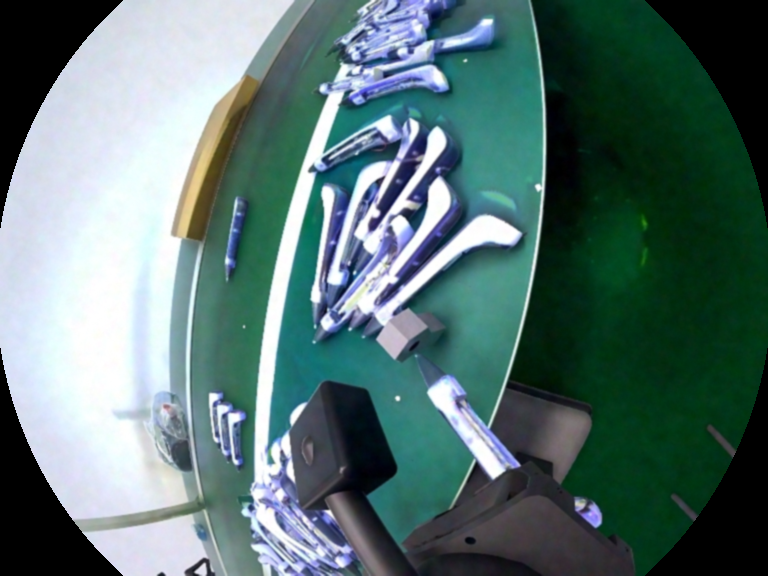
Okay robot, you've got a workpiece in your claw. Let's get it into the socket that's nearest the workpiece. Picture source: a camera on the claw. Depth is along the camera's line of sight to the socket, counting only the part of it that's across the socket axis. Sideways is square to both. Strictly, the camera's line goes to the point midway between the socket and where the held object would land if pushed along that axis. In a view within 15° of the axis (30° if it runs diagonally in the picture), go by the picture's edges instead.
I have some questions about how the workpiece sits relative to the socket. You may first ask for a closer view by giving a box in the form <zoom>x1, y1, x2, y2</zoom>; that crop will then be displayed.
<zoom>370, 290, 470, 390</zoom>
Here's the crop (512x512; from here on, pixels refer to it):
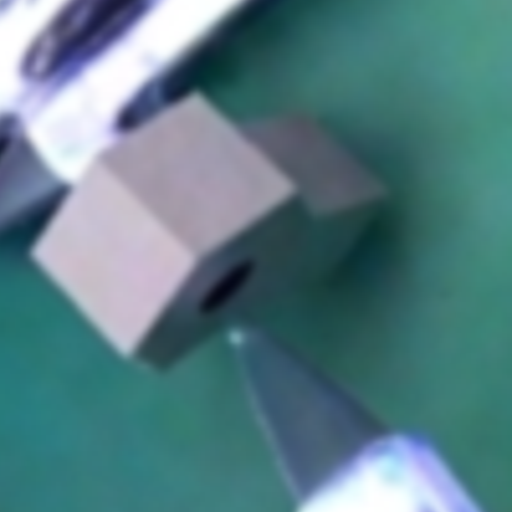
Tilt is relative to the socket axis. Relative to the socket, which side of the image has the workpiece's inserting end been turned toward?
Right
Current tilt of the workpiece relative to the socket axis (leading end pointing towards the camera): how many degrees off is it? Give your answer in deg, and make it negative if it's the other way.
-12
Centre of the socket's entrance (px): [227, 286]
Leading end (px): [231, 314]
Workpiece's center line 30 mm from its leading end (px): [349, 461]
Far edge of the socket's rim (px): [233, 294]
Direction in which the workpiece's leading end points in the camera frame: [-0.50, -0.57, 0.65]
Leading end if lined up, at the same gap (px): [243, 303]
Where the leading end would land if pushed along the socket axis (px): [215, 298]
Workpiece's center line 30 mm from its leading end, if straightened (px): [369, 455]
